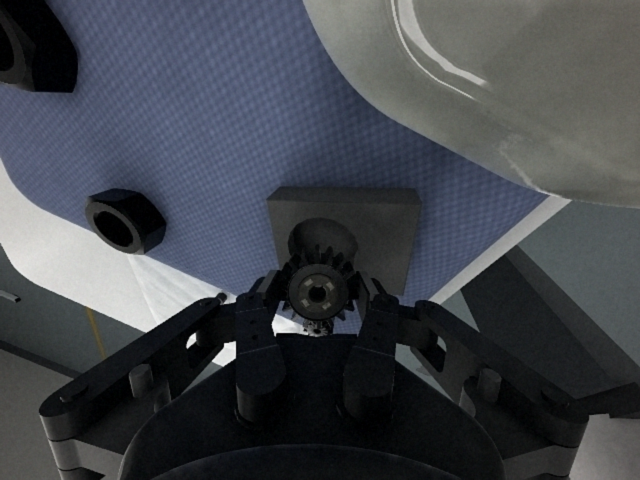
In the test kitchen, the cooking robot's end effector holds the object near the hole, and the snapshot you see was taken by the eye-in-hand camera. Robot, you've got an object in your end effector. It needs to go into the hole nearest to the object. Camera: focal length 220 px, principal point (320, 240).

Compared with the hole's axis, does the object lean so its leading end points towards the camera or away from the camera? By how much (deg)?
Away, 23°

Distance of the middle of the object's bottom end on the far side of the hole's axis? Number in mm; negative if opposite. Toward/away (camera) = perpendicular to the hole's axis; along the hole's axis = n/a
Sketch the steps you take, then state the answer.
Leading end at (318, 280), hole at (322, 249)
Gap along the axis ≈ 17.7 mm
Pushed straight in, it lands at (322, 264)
Its miss has a component of 13.9 px away from the camera
Scale that way ≈ 1.04 px/mm
Offset = 13.9 / 1.04 = 13.4 mm
Answer: 13.4

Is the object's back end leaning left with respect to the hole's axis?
No

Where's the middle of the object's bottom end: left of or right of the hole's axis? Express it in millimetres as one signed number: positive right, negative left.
3.8

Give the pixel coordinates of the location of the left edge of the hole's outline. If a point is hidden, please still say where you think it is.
(287, 239)

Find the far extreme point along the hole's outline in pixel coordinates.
(314, 275)

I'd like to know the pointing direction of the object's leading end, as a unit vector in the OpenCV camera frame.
[0.00, -0.19, 0.98]

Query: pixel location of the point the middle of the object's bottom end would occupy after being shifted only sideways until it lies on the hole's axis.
(317, 264)
